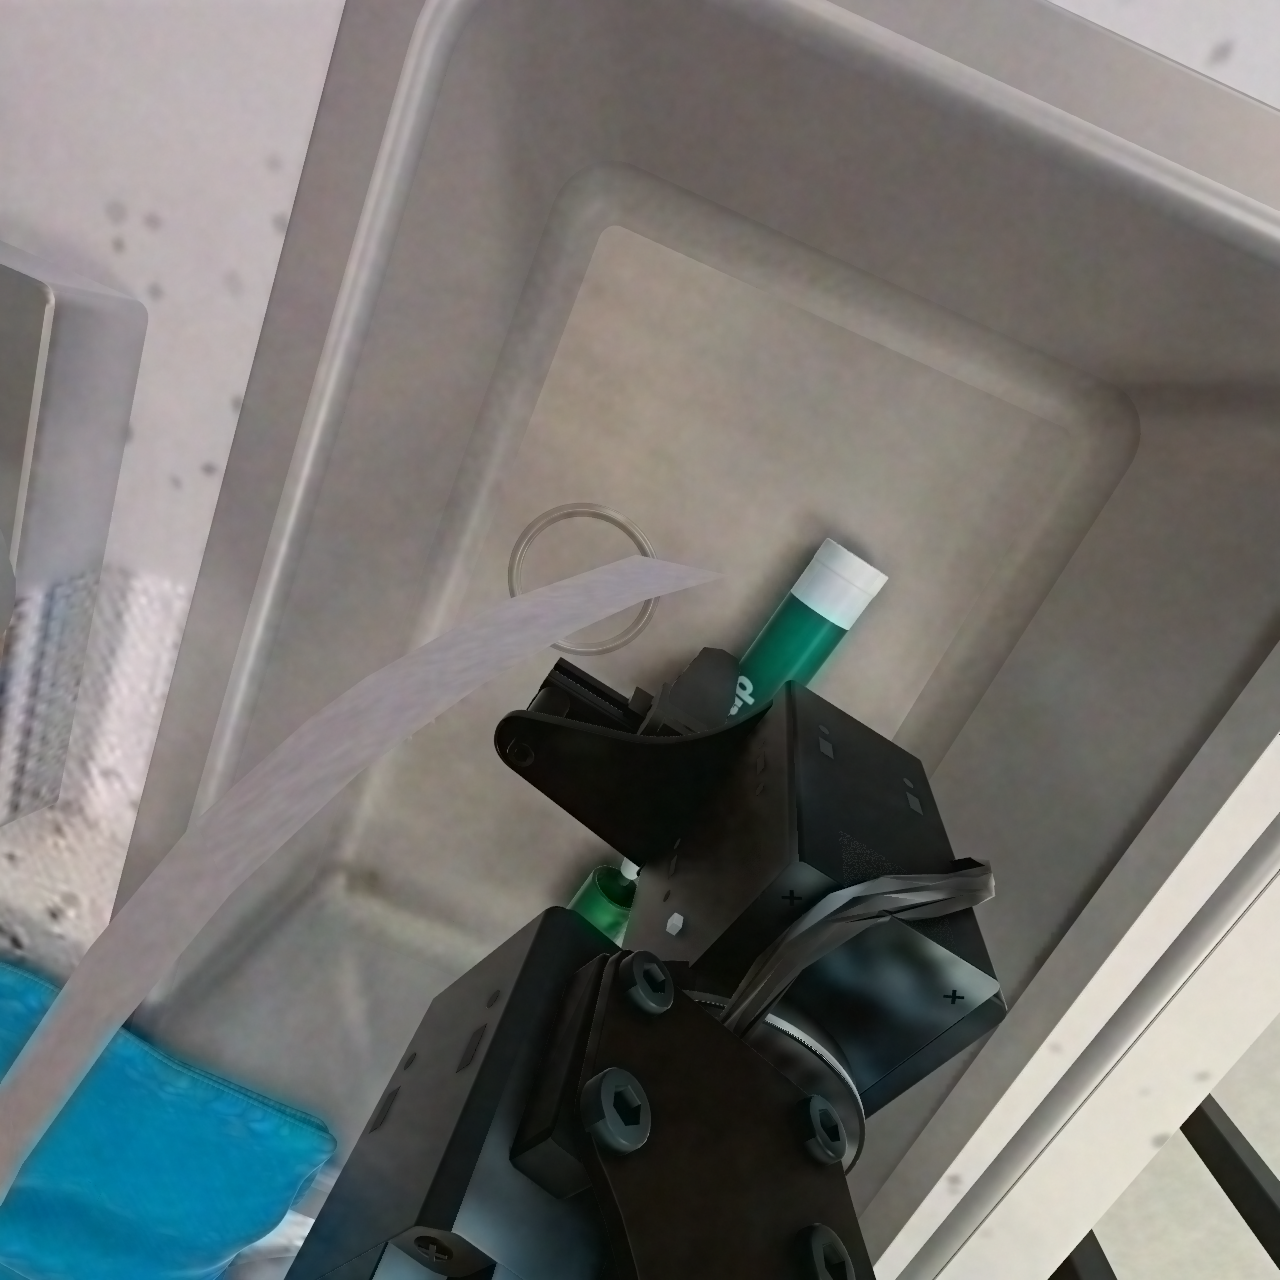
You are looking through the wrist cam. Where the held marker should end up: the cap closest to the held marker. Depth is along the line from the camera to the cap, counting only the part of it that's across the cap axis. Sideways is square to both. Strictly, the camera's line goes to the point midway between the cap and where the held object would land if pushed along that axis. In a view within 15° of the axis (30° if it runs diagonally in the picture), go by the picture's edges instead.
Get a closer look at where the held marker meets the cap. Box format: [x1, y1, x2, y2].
[570, 820, 670, 920]
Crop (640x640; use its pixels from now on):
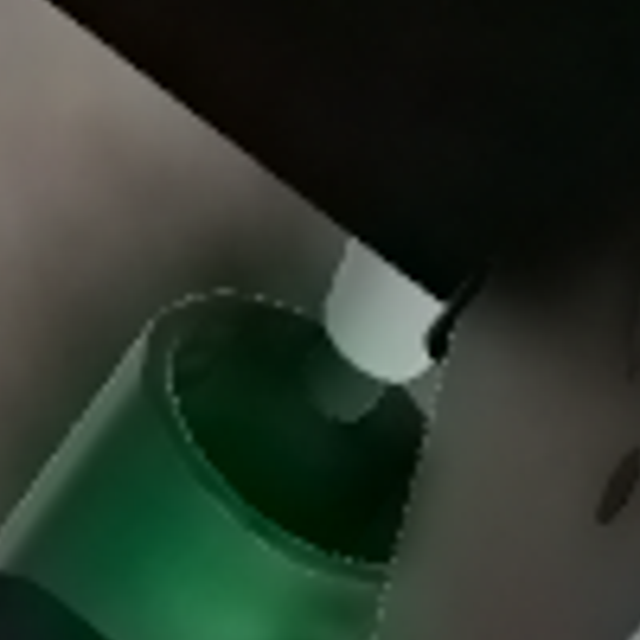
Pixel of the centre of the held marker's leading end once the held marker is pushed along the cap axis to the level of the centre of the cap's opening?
(321, 407)
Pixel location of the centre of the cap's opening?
(309, 432)
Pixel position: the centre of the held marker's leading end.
(328, 397)
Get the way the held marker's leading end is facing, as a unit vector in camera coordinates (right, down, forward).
[-0.52, 0.81, 0.27]
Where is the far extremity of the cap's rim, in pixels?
(359, 362)
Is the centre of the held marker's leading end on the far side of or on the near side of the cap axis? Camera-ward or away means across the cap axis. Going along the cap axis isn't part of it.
far side
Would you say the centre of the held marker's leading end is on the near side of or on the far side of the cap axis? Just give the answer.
far side
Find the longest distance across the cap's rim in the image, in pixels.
316
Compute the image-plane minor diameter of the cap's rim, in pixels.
175
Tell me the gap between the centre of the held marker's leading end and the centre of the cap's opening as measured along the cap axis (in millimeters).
1
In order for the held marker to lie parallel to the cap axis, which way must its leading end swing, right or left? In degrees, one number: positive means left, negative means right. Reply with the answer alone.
0
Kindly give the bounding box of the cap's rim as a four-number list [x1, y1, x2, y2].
[174, 312, 442, 558]
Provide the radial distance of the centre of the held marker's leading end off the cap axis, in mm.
2
